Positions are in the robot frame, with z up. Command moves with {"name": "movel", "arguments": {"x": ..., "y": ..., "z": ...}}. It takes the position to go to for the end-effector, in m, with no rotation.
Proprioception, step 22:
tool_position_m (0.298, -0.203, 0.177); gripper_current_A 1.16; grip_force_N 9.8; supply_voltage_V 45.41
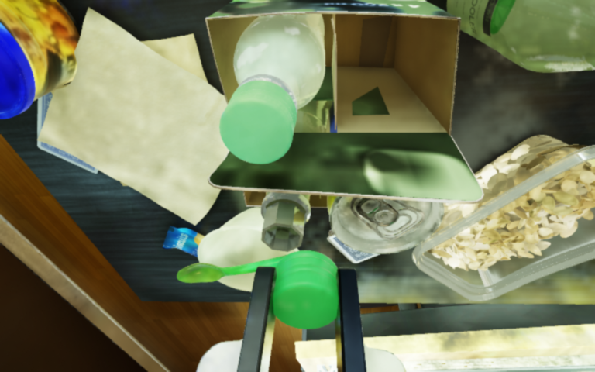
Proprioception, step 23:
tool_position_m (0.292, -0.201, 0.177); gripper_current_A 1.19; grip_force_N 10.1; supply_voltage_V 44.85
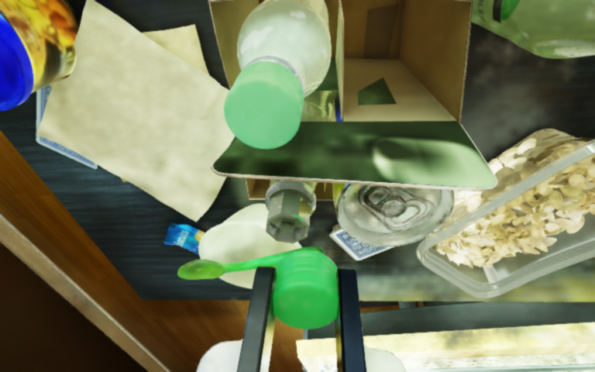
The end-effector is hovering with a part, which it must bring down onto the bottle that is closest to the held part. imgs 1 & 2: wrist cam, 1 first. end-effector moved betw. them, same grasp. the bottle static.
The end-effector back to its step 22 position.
{"name": "movel", "arguments": {"x": 0.298, "y": -0.203, "z": 0.177}}
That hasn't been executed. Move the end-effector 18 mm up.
{"name": "movel", "arguments": {"x": 0.292, "y": -0.201, "z": 0.195}}
